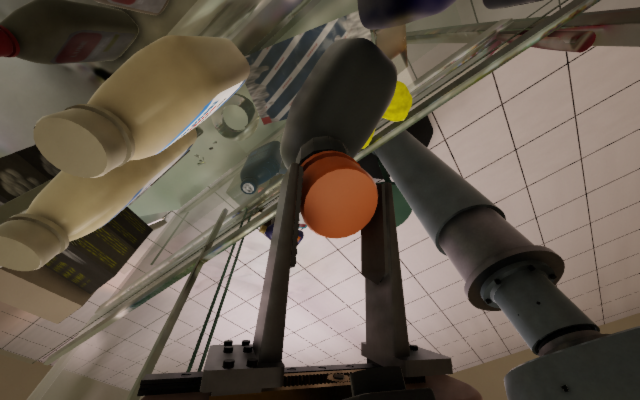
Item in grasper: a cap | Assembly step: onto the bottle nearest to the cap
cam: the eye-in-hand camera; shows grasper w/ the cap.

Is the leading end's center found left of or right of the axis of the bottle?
Right
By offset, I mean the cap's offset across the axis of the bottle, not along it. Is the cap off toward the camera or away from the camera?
away from the camera
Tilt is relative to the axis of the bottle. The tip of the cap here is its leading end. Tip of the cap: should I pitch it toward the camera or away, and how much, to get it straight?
Toward, 7°
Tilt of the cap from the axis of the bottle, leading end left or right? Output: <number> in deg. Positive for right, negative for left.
-11
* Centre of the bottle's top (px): (325, 178)
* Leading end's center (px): (328, 186)
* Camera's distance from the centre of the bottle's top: 15.5 cm
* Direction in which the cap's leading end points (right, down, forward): [-0.22, -0.40, 0.89]
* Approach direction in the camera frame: [-0.05, -0.54, 0.84]
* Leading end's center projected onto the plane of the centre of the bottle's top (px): (327, 182)
